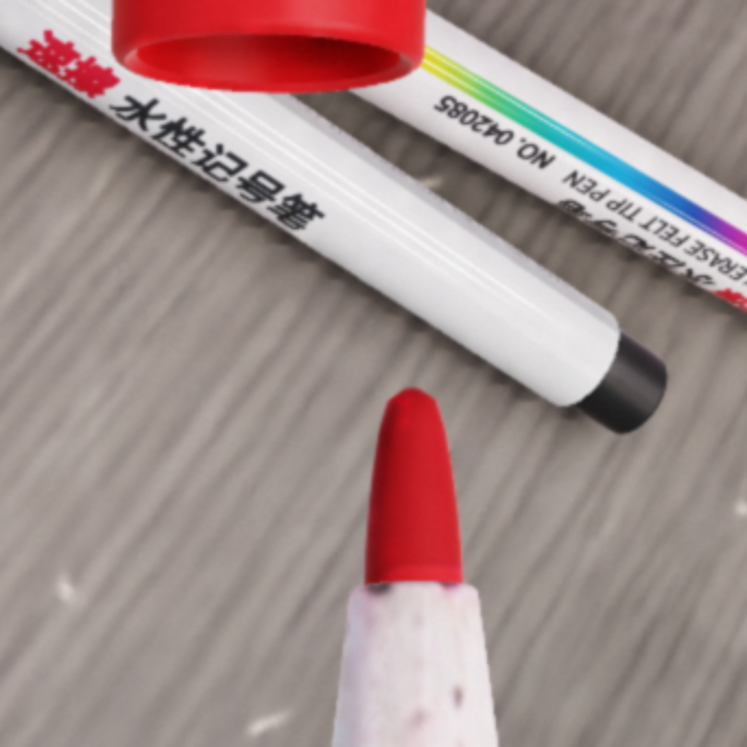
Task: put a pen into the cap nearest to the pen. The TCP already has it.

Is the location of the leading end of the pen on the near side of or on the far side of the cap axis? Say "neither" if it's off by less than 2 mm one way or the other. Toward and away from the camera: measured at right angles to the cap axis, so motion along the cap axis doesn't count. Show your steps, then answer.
Leading end at (411, 389), cap at (269, 65)
Gap along the axis ≈ 11.0 mm
Pushed straight in, it lands at (411, 94)
Its miss has a component of 27.8 px to the far side
Scale that way ≈ 5.46 px/mm
Offset = 27.8 / 5.46 = 5.1 mm
Final answer: far side
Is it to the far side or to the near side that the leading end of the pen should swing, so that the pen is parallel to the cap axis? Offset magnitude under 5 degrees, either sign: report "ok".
near side
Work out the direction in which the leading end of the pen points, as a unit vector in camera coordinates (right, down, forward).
[-0.02, -0.92, 0.40]
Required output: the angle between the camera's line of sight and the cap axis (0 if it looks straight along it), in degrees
78
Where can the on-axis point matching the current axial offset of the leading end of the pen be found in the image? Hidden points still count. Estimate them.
(264, 388)
